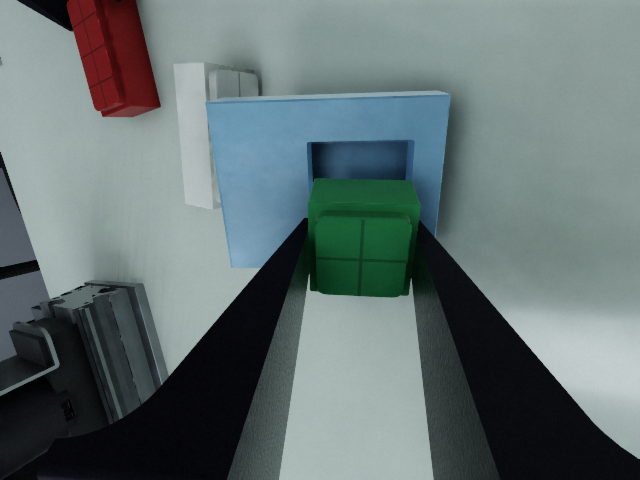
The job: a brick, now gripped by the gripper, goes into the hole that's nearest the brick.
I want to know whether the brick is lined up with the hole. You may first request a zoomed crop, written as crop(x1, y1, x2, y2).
crop(250, 70, 490, 310)
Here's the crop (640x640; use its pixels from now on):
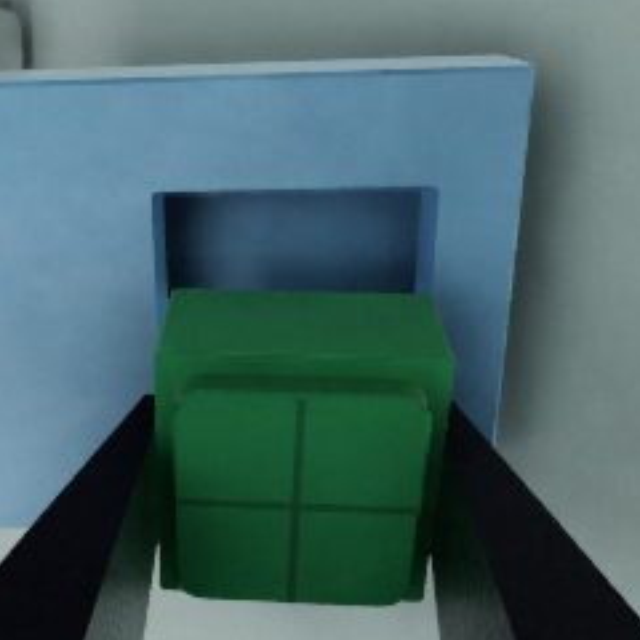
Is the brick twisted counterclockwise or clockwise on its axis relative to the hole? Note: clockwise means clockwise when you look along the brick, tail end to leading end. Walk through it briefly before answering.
Across its leading end, its midline runs from [172, 404] to [419, 412]
Matched to the hole, that would run from [172, 407] to [420, 408]
So it's rolled about 2° clockwise
Answer: Clockwise
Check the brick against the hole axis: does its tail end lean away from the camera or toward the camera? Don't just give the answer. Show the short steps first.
If it were straight, the brick would be seen about 23° from end-on
It's seen about 26° from end-on
Its tail end leans 26 - 23 = 3° away from the camera, so its leading end points toward the camera
Answer: Away
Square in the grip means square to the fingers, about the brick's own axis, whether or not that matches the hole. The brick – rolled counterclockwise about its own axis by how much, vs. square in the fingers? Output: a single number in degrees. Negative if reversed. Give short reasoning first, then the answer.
Across its leading end, its midline runs from [172, 404] to [419, 412]
Square in the fingers, that would run from [172, 405] to [419, 411]
So it's rolled about 1° clockwise
Answer: -1
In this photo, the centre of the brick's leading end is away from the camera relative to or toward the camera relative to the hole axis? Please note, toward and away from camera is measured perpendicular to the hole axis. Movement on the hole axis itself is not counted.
Away
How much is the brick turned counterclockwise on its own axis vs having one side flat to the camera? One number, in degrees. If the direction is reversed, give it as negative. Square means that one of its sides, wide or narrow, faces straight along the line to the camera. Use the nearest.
-3
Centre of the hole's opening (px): [292, 326]
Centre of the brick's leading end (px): [294, 408]
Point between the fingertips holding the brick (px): [296, 420]
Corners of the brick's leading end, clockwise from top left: [170, 287], [433, 293], [407, 516], [174, 507]
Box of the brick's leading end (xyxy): [170, 287, 433, 516]
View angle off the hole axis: 18°
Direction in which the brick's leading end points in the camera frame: [0.09, -0.48, 0.87]
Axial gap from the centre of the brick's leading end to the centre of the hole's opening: 4.3 mm
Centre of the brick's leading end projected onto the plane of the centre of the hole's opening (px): [294, 395]
